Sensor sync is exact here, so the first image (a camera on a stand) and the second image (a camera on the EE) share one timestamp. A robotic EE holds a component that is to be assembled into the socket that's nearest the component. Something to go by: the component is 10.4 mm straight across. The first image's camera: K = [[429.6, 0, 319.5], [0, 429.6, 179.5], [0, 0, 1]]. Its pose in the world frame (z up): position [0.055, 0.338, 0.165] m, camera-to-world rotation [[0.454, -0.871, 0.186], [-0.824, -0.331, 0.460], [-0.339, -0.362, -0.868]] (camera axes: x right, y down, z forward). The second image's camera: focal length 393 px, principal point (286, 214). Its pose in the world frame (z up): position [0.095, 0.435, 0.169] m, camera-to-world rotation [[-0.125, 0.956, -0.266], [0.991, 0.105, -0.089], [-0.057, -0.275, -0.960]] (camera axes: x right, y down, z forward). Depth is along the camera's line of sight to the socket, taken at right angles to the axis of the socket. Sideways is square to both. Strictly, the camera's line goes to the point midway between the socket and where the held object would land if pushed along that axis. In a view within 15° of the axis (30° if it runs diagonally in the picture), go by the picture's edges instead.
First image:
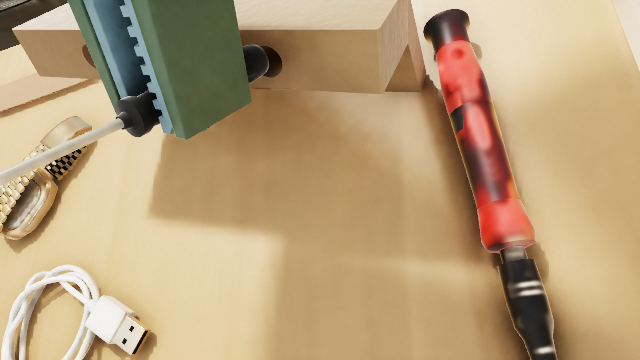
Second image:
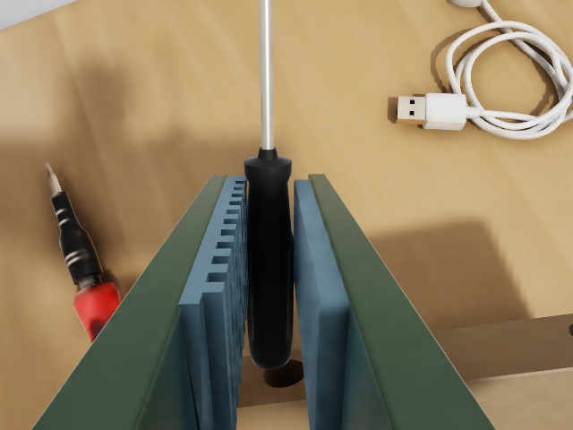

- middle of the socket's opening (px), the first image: (266, 61)
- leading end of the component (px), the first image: (258, 59)
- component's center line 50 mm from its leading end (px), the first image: (120, 122)
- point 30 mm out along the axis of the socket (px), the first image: (220, 109)
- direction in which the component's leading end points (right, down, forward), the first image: [0.51, -0.48, 0.71]
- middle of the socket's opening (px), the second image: (284, 372)
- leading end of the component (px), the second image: (271, 358)
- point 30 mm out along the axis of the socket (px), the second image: (263, 260)
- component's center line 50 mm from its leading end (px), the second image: (267, 148)
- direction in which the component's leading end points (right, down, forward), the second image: [0.00, 0.93, 0.38]
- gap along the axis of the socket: 7.3 mm
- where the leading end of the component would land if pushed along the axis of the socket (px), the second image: (276, 385)
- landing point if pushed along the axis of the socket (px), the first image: (268, 48)

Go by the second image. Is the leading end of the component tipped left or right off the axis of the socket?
left

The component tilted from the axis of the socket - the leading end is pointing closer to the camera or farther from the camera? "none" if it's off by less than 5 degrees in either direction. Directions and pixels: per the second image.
farther

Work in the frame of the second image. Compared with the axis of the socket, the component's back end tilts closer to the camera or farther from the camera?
closer

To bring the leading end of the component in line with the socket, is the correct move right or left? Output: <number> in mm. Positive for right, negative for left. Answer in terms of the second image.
2.6

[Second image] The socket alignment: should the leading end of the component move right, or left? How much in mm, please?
right, 2.6 mm

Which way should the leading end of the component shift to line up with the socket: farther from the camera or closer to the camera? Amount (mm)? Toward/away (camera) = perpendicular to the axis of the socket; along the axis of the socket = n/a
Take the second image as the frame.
farther, 4.0 mm

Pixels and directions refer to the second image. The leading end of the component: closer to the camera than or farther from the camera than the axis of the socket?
closer

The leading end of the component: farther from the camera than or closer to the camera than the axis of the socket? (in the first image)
closer

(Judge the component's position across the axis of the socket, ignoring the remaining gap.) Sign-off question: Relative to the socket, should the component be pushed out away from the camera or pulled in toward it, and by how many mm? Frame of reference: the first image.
Out away from the camera, 4.2 mm
